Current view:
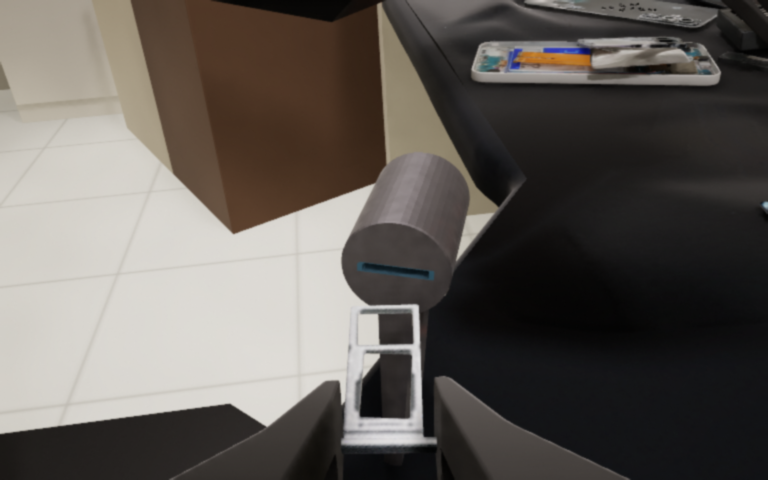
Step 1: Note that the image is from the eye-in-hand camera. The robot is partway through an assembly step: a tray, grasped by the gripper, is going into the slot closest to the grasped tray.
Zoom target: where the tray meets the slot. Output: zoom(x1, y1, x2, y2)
zoom(230, 140, 570, 480)
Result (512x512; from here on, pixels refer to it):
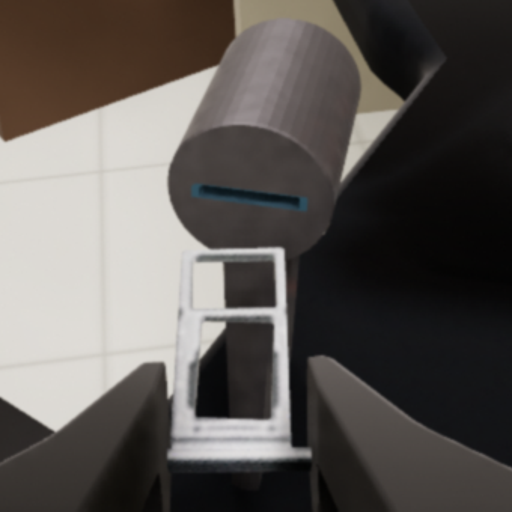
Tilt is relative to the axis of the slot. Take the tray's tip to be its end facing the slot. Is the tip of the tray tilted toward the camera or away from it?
toward
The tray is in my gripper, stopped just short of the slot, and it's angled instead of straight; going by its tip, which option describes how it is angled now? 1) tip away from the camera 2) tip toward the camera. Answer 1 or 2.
2
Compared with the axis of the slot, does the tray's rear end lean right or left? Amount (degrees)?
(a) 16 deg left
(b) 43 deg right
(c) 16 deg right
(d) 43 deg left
c
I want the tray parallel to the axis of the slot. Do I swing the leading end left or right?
right
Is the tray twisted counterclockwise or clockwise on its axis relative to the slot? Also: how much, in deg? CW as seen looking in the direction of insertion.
0 deg
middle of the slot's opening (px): (248, 197)
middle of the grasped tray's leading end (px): (233, 250)
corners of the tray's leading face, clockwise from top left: (181, 248), (284, 246), (283, 251), (182, 253)
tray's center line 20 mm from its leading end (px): (233, 375)
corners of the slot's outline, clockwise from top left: (198, 184), (299, 197), (299, 209), (199, 196)
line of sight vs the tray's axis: 54 deg
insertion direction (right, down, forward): [0.22, -0.53, 0.82]
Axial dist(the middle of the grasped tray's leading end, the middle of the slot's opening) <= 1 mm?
no
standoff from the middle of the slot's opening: 14 mm
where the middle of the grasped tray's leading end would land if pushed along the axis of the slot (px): (252, 195)
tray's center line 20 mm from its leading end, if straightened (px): (199, 345)
